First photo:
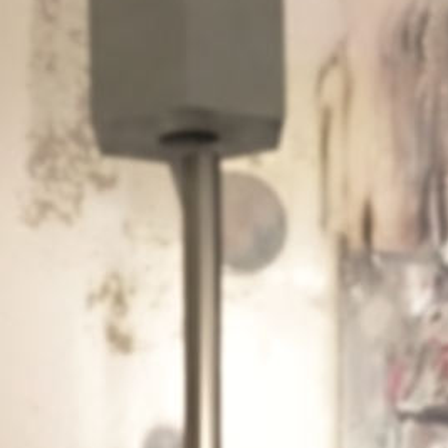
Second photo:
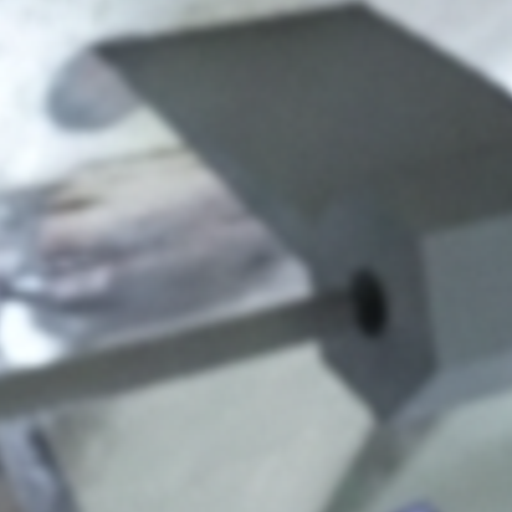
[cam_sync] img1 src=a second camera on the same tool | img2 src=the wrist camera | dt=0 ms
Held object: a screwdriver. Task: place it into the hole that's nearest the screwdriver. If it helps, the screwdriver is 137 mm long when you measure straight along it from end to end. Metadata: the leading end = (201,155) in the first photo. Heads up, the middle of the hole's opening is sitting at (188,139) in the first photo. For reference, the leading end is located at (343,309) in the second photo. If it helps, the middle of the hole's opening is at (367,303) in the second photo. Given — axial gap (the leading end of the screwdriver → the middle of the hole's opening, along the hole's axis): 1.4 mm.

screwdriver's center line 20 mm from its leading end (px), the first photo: (204,324)
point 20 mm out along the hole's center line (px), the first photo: (191,311)
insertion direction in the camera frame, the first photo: [-0.02, -1.00, 0.05]
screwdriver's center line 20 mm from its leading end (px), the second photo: (172,357)
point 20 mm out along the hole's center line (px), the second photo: (191,346)
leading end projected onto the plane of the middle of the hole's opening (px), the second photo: (355,306)
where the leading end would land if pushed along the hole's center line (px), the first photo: (201,143)

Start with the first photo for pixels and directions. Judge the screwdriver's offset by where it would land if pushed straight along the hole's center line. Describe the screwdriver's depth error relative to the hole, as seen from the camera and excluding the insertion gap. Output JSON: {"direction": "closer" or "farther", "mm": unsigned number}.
{"direction": "farther", "mm": 1.9}

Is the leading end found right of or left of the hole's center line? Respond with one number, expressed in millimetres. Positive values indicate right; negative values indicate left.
1.5

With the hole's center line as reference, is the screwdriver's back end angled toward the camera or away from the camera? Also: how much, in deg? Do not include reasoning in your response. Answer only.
3° toward

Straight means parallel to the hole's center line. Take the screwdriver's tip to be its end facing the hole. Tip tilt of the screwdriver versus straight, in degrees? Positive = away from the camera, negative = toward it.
+3°
